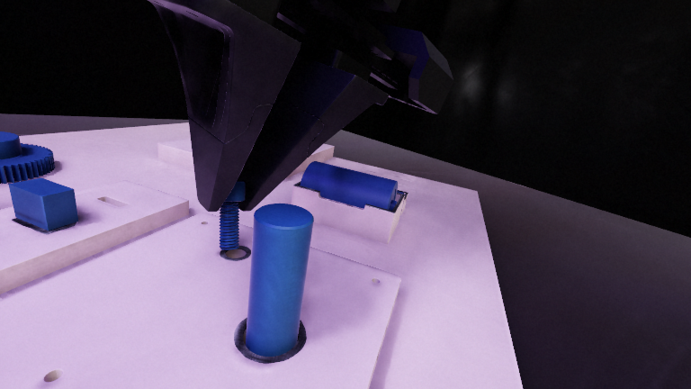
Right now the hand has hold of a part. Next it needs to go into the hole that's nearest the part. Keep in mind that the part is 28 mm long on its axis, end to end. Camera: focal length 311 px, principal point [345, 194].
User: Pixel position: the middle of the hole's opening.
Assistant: [235, 252]
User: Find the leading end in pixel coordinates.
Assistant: [229, 247]
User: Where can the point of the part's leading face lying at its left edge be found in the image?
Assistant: [219, 248]
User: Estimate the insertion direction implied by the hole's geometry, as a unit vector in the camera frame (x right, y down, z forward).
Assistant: [-0.16, 0.93, 0.33]
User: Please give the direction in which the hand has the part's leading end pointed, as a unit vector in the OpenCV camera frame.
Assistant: [-0.02, 1.00, 0.05]
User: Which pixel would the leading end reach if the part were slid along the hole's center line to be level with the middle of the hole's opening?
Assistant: [229, 254]
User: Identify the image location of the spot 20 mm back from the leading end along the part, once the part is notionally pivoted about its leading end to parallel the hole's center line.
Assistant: [230, 204]
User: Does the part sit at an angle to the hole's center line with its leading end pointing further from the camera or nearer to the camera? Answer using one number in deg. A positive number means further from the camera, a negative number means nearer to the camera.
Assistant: -18.6
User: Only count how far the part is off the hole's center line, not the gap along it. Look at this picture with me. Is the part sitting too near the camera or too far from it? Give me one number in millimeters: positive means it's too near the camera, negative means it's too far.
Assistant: +1.3 mm
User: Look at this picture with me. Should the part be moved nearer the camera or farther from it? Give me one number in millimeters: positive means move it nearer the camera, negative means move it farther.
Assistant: -1.3 mm
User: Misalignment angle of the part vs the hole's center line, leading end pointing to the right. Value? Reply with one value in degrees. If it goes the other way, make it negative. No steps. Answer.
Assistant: 2.0
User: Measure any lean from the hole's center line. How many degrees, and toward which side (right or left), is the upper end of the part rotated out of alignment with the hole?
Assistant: 2.0° to the left
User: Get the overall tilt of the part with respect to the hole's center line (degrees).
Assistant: 18.7°
